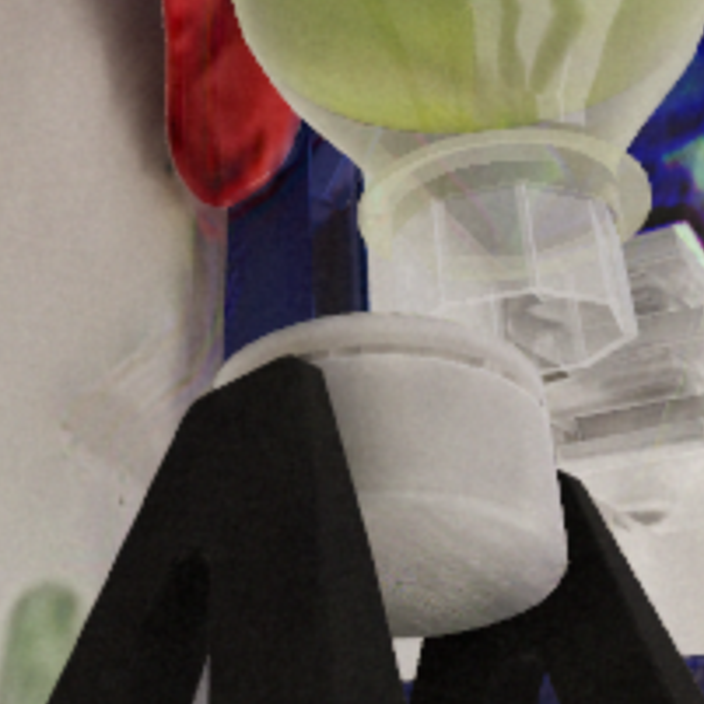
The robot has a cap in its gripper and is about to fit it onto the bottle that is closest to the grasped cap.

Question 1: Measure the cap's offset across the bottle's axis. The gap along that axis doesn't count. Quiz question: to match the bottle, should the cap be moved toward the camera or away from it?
Away from it
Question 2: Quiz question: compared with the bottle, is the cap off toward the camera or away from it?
Toward it
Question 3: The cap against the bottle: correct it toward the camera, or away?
away
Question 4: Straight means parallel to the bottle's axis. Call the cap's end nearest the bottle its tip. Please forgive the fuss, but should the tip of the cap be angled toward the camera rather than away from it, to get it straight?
Yes
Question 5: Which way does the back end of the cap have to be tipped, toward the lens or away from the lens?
Away from the lens
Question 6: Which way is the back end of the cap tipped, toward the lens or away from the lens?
Toward the lens
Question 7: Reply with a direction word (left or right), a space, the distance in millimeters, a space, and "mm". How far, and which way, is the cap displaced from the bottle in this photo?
left 14 mm
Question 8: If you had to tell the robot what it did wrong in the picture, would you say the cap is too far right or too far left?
I'd say it's too far left.
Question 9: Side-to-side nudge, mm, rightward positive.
14 mm
